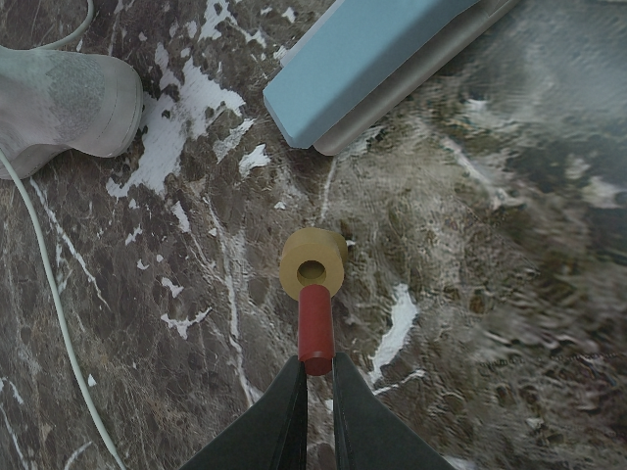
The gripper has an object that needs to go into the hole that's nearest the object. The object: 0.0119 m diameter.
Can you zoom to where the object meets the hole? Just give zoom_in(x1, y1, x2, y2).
zoom_in(230, 240, 390, 400)
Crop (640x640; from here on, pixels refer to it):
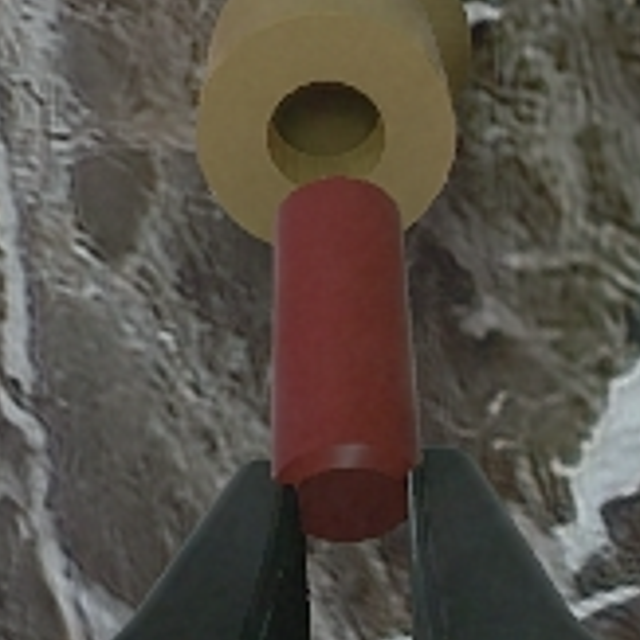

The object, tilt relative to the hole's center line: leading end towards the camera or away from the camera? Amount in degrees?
towards, 21°

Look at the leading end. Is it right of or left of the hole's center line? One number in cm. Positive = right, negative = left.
+0.08

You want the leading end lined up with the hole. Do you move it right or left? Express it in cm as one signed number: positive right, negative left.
-0.08
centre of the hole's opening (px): [326, 137]
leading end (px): [338, 215]
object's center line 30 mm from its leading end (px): [347, 484]
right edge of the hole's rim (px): [386, 134]
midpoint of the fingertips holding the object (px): [355, 532]
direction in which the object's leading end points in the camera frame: [-0.02, -0.58, 0.81]
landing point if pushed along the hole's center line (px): [333, 134]
